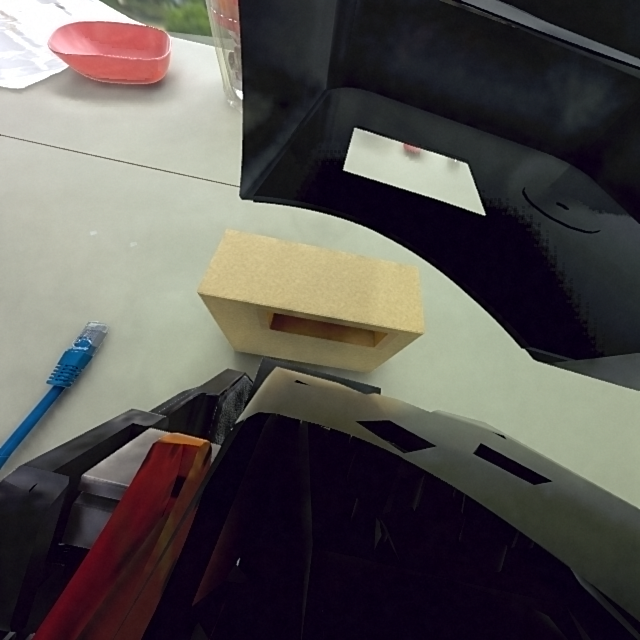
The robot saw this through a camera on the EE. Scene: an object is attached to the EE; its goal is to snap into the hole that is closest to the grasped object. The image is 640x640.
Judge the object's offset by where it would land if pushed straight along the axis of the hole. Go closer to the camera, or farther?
Closer.
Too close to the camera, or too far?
Too far.
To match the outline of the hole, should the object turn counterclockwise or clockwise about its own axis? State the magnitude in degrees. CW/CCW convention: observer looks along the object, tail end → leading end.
2° counterclockwise
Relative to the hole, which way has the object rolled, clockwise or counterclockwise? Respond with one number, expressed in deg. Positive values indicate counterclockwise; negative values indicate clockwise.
-2
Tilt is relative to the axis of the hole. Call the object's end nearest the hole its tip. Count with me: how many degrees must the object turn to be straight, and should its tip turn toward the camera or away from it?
4 degrees, toward the camera.
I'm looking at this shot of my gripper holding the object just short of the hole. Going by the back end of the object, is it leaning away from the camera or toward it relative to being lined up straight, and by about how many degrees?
Toward the camera, 4°
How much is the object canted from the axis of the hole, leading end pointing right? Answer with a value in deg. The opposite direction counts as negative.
4
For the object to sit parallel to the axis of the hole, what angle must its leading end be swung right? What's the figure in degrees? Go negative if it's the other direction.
-4
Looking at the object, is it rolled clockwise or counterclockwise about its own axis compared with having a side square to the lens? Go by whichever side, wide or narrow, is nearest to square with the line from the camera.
clockwise
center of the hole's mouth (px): [325, 331]
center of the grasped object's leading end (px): [319, 378]
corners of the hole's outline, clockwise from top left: [266, 311], [388, 333], [374, 347], [269, 329]
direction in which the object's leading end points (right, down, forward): [0.20, -0.82, 0.54]
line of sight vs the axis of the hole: 65°
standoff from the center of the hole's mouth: 2.11 cm
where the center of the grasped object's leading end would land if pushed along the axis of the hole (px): [324, 338]
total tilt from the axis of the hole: 6°
